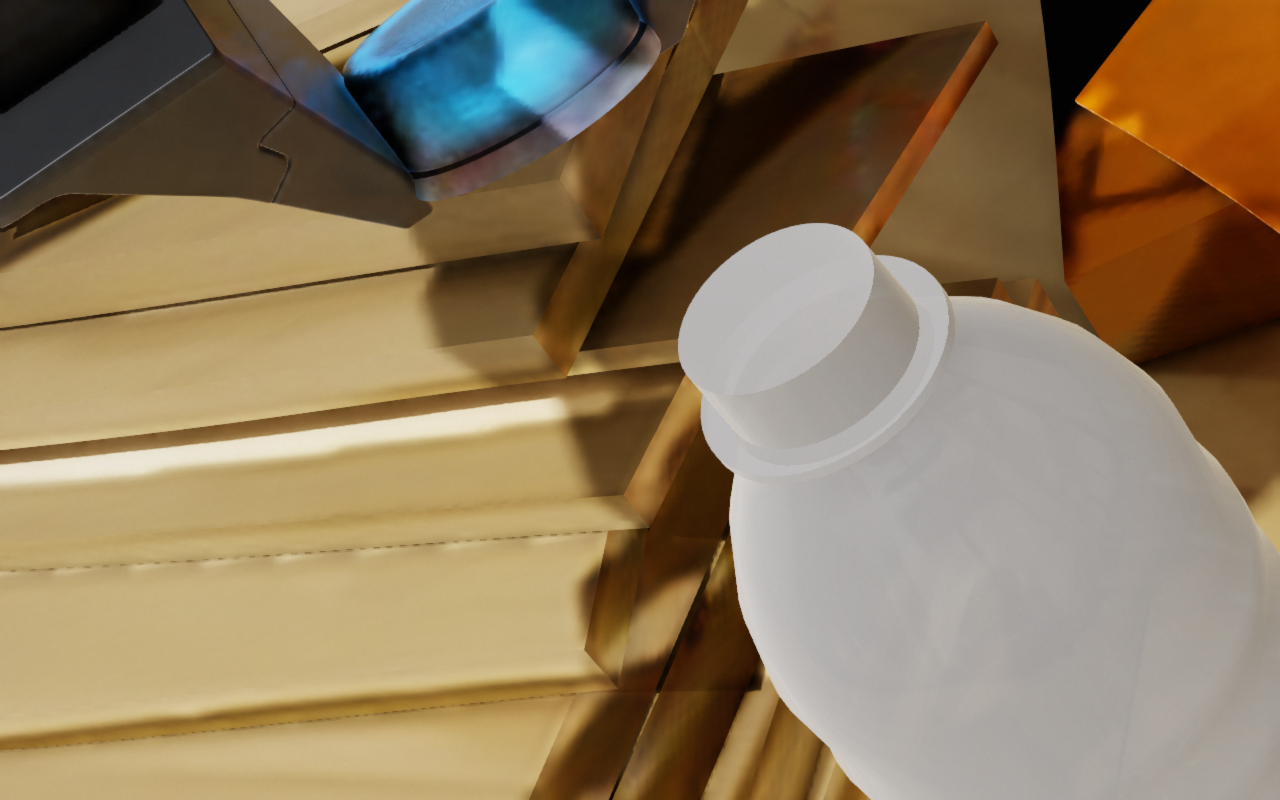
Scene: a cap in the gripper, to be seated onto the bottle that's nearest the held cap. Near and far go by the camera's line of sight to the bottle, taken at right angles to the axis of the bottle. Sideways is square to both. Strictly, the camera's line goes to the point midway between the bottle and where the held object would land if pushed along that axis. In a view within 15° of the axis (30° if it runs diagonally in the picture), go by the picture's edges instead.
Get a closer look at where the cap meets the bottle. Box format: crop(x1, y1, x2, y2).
crop(350, 0, 1070, 720)
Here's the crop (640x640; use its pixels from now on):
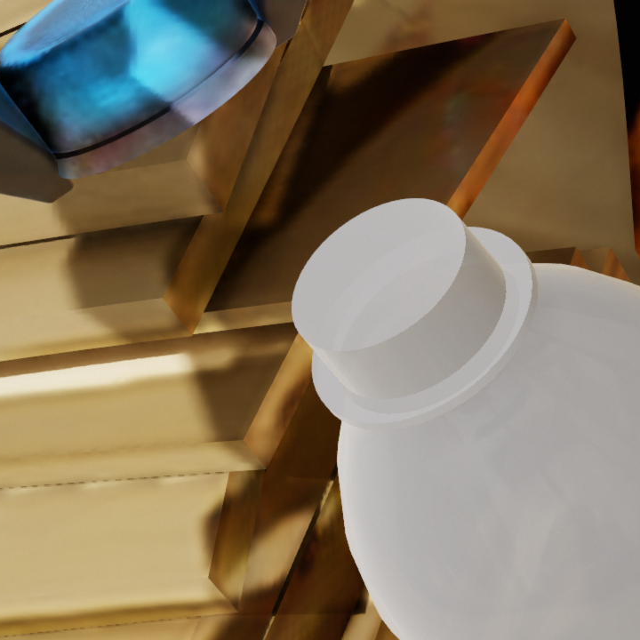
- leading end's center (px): (166, 104)
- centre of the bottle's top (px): (377, 273)
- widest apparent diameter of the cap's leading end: 257 px
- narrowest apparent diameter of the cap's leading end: 62 px
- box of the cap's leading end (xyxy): [57, 31, 276, 180]
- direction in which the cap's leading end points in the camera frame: [0.51, 0.79, 0.34]

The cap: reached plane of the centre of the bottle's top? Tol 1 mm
no
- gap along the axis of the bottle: 38.9 mm
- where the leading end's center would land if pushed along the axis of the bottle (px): (317, 298)
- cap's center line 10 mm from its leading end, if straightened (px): (123, 49)

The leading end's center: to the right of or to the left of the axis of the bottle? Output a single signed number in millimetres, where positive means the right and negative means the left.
-8.4

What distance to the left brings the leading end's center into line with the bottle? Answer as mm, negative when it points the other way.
-8.4

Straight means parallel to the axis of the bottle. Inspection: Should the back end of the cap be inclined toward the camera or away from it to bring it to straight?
The back end should be inclined 19° toward the camera.
